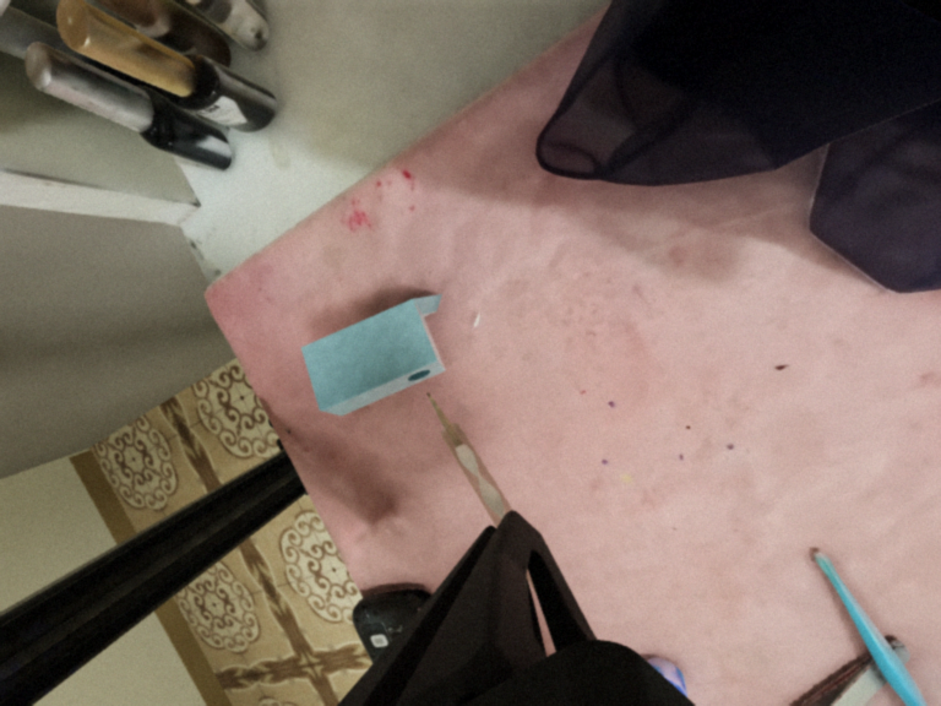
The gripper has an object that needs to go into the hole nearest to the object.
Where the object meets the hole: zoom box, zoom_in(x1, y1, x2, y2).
zoom_in(360, 340, 500, 480)
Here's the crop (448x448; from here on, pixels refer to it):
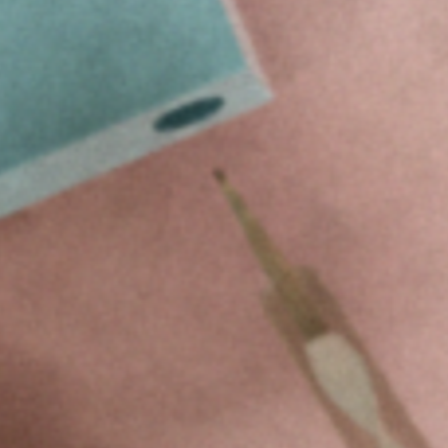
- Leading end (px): (216, 170)
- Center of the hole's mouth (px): (189, 114)
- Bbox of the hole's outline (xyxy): [153, 97, 224, 131]
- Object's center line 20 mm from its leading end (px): (299, 304)
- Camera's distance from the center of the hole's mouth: 15.8 cm
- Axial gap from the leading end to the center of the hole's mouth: 8 mm
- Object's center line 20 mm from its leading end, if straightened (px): (275, 322)
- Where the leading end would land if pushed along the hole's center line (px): (193, 112)

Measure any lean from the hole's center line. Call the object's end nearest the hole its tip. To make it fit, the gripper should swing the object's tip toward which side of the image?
Right

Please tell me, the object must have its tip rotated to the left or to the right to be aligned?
To the right.

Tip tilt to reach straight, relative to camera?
10° toward the camera.

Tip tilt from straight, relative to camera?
10° away from the camera.
